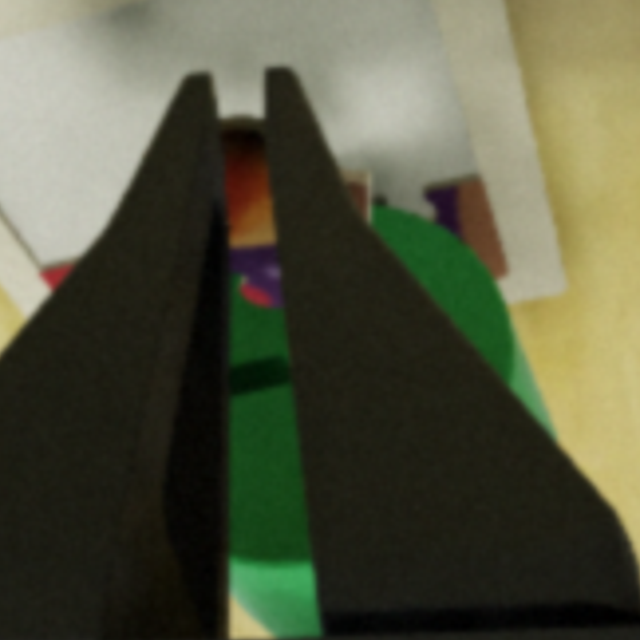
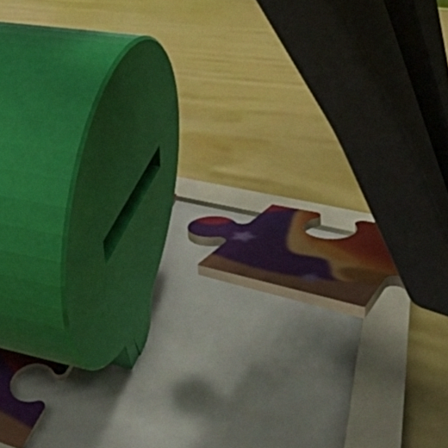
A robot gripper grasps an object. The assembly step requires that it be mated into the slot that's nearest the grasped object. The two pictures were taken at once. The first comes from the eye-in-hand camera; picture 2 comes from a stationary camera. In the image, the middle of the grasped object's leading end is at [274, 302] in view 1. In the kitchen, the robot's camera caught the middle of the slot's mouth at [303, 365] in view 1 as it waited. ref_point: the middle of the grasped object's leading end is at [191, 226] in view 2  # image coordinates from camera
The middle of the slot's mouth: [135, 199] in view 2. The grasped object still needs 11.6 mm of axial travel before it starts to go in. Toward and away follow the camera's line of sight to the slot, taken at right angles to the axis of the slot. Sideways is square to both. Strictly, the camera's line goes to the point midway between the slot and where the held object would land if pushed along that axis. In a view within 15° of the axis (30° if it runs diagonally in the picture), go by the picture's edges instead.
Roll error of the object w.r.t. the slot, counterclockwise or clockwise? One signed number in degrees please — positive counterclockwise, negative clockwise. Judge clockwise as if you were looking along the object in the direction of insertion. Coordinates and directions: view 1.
-13
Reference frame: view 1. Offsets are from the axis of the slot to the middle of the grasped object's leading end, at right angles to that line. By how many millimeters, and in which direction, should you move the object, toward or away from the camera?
4.3 mm toward the camera
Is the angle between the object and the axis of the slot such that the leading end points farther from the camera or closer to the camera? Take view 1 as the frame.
Farther
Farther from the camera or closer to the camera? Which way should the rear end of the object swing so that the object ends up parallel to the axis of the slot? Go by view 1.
Farther
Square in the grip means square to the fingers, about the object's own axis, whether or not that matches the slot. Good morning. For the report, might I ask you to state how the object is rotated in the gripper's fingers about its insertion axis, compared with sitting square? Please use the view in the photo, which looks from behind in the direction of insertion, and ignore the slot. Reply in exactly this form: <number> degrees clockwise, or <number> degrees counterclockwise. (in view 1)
11 degrees clockwise
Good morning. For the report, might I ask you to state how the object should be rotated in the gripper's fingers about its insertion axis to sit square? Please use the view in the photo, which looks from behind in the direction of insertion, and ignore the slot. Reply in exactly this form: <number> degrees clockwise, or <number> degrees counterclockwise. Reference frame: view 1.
11 degrees counterclockwise
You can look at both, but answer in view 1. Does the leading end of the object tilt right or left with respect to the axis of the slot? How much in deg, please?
10° left
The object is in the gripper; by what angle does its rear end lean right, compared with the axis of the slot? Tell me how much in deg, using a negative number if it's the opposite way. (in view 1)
10
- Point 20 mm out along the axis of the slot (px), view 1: [259, 295]
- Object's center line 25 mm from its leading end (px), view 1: [261, 224]
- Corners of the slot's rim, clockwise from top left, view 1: [207, 371], [403, 326], [407, 358], [206, 402]
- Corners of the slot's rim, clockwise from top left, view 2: [159, 144], [160, 166], [105, 266], [102, 241]
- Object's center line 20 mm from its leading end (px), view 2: [283, 246]
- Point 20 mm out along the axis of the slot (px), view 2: [232, 216]
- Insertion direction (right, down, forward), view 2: [-0.95, -0.12, 0.28]
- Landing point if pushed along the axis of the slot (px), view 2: [136, 216]
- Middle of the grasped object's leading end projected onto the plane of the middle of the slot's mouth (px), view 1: [299, 341]
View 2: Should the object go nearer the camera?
Yes
